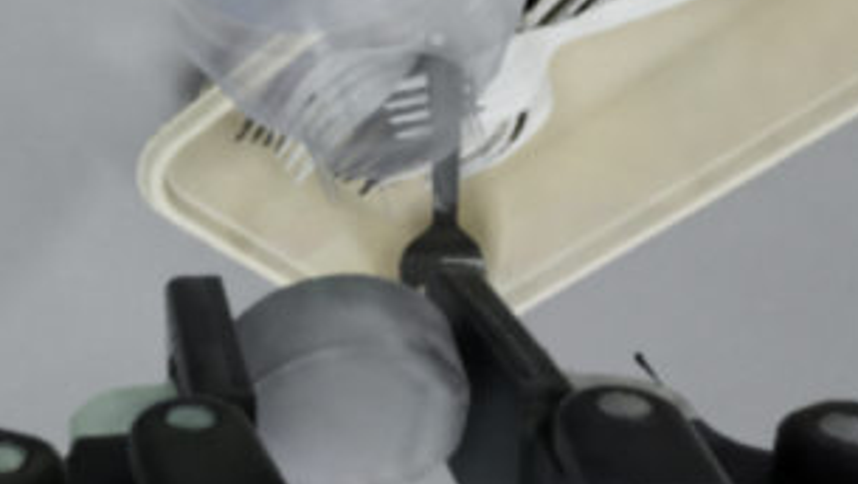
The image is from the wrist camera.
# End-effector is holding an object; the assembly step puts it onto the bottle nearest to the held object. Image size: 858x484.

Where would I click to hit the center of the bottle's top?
(402, 163)
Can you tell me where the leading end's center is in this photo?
(332, 353)
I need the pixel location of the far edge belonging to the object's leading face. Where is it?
(353, 424)
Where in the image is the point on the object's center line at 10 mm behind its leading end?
(346, 416)
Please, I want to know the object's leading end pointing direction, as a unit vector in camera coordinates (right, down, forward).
[-0.04, -0.63, 0.78]
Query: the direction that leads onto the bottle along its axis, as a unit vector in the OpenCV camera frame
[-0.04, -0.69, 0.72]
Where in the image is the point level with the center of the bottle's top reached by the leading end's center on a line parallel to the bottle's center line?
(302, 207)
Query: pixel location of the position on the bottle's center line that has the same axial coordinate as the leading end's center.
(444, 308)
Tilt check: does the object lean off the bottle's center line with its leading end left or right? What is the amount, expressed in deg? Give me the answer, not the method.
1° left
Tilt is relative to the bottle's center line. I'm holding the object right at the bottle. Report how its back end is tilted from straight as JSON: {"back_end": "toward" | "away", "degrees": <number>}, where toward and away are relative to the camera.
{"back_end": "toward", "degrees": 5}
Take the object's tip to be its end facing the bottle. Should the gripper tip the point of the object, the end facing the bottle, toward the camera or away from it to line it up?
Toward the camera
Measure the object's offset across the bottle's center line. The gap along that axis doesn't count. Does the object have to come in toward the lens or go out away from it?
in
